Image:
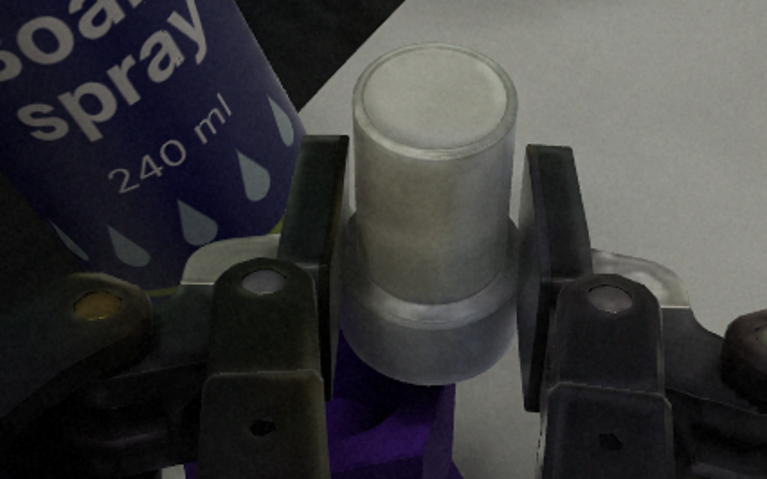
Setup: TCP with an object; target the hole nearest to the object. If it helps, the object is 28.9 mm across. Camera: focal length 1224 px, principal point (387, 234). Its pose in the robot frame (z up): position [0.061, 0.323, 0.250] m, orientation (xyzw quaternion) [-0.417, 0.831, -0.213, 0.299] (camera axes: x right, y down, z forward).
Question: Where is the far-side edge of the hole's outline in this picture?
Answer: (320, 307)
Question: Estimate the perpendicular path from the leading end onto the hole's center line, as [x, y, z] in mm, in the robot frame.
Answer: [7.6, 15.2, 5.9]
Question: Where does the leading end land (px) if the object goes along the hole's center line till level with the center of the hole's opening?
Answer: (427, 366)
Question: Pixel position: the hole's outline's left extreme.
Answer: (225, 372)
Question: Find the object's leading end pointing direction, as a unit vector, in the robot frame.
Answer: [0.16, 0.27, -0.95]
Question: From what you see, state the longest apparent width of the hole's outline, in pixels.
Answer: 185
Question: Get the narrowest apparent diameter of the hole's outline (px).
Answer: 133
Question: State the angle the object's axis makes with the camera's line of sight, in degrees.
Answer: 36
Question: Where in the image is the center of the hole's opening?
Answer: (318, 371)
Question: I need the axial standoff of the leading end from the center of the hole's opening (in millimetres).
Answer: 13
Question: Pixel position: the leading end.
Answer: (429, 309)
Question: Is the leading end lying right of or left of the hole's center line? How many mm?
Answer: 18 mm right
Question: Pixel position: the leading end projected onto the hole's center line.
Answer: (315, 314)
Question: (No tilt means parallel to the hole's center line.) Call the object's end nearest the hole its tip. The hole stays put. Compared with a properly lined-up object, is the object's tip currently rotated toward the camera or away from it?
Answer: The tip is rotated 11° away from the camera.
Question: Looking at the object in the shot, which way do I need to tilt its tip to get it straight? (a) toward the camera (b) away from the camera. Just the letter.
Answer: a
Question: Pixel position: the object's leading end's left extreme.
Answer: (337, 311)
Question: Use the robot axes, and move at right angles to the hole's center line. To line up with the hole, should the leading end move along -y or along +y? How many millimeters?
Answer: 15 mm +y
